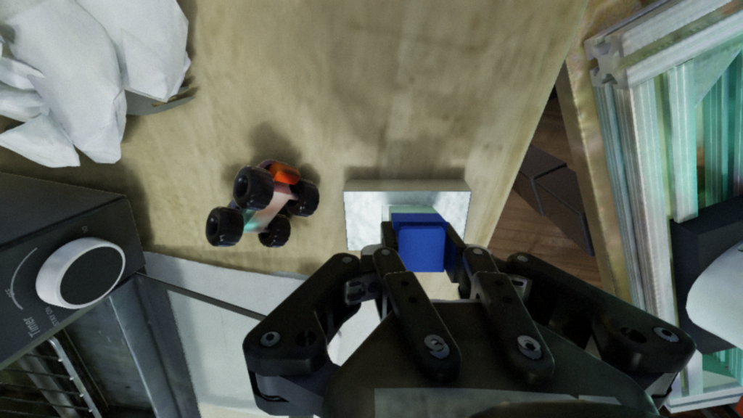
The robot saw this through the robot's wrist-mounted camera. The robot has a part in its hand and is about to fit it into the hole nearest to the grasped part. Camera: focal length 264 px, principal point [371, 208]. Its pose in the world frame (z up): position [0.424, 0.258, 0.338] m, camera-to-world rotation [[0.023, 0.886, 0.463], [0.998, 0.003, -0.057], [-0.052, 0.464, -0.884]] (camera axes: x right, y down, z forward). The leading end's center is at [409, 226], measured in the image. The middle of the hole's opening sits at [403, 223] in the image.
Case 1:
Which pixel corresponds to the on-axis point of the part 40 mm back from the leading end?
[420, 246]

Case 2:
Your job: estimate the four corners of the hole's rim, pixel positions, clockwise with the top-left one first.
[381, 204], [426, 204], [423, 242], [381, 241]

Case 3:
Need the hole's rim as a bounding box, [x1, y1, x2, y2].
[381, 204, 426, 242]

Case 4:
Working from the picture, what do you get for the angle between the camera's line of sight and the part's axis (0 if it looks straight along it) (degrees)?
19°

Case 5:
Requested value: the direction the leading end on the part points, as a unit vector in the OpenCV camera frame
[-0.01, -0.23, 0.97]

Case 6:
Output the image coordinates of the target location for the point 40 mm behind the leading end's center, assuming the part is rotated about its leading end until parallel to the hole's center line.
[415, 261]

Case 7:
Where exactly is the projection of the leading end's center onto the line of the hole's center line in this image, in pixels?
[403, 229]

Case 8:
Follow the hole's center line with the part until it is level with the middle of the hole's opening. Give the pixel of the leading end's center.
[409, 221]

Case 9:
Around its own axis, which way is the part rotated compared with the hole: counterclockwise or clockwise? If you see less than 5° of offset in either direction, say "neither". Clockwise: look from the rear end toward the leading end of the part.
neither

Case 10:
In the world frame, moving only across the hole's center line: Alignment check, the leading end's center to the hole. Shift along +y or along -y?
-y

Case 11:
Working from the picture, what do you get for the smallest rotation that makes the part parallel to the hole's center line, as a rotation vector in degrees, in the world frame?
[4, 14, 0]

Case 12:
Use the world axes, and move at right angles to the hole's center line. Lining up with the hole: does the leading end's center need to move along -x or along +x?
+x

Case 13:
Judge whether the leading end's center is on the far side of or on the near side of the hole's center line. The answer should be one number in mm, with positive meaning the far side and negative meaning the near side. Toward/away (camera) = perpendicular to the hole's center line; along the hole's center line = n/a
-1.6

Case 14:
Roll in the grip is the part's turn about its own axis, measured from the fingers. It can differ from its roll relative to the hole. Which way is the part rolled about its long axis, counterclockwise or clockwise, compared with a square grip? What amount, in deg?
0°

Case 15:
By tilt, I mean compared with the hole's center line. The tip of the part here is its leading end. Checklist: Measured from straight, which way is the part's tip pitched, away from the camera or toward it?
The tip is pitched 13° away from the camera.

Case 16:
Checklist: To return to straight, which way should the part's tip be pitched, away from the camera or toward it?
The tip should be pitched 13° toward the camera.

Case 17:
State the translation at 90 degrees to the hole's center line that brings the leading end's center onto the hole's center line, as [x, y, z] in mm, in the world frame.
[2.2, -4.5, 0.0]

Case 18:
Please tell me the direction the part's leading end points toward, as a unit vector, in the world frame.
[0.24, -0.07, -0.97]
